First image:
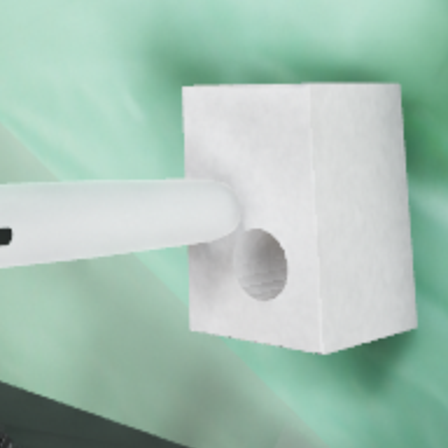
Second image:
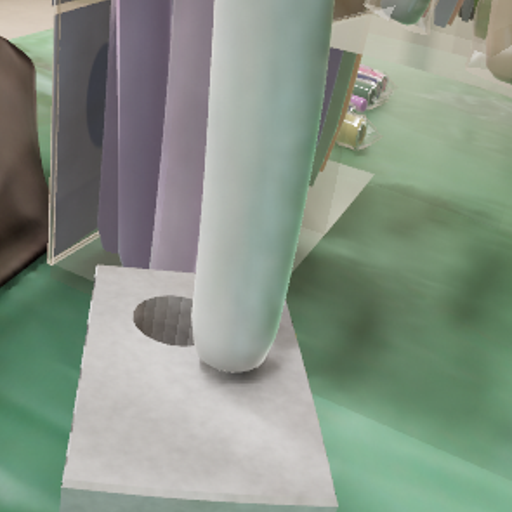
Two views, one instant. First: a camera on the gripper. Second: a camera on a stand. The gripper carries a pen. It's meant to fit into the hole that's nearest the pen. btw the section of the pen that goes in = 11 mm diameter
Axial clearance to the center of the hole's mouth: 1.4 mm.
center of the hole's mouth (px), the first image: [259, 264]
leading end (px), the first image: [225, 208]
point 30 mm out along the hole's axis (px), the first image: [145, 285]
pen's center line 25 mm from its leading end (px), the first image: [134, 215]
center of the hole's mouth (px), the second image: [176, 319]
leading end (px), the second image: [228, 356]
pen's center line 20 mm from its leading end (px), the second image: [251, 214]
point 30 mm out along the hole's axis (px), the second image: [204, 108]
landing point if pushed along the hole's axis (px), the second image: [226, 365]
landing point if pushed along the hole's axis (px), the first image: [229, 207]

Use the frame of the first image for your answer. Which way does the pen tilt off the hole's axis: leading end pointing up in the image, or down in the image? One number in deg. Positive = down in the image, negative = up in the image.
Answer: 1

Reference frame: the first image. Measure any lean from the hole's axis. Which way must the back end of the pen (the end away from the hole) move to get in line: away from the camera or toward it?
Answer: Away from the camera

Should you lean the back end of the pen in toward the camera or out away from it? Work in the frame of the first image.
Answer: away

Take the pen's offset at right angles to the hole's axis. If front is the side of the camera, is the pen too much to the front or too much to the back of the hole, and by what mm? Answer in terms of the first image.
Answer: Too much to the back, 4.4 mm.

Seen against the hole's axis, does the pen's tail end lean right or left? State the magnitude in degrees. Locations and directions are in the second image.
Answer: 2 deg left

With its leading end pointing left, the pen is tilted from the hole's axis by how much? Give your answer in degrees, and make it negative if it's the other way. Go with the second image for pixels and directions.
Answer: -2
